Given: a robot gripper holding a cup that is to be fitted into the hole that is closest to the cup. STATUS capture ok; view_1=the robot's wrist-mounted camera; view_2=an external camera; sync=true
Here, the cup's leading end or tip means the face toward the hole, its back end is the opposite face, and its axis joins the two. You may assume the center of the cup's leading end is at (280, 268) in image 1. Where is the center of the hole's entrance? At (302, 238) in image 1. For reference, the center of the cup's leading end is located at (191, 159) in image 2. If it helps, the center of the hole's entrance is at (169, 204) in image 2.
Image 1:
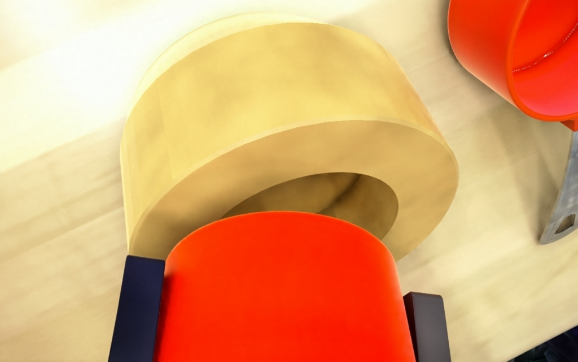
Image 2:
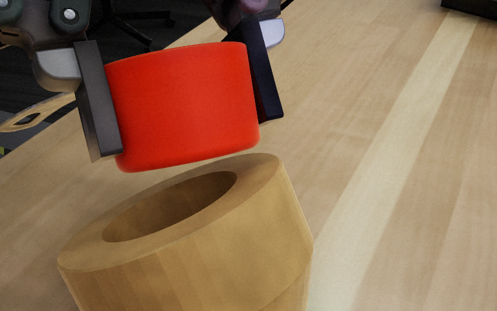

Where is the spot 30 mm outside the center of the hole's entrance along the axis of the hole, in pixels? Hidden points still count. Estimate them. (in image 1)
(338, 349)
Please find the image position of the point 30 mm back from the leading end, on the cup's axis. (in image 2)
(173, 74)
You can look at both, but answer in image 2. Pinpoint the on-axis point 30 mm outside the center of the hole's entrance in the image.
(134, 128)
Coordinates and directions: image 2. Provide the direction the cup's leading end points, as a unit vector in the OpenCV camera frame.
[0.19, 0.98, 0.07]
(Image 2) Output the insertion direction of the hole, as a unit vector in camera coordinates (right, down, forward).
[0.38, 0.90, 0.22]
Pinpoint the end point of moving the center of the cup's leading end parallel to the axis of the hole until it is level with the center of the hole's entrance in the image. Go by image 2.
(205, 191)
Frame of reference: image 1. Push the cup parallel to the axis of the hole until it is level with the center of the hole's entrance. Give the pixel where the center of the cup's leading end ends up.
(267, 223)
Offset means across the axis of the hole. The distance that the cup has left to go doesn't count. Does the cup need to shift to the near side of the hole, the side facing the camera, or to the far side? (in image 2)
far
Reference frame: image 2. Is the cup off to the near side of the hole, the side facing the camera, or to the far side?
near
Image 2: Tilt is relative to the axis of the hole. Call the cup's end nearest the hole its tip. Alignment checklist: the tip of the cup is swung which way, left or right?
left
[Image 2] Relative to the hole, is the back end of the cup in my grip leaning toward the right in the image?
Yes
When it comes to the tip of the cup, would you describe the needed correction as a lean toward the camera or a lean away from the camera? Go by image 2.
Away
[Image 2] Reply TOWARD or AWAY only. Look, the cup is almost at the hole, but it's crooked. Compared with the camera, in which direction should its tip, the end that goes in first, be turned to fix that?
AWAY
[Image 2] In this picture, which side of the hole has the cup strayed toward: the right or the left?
It has strayed toward the right.
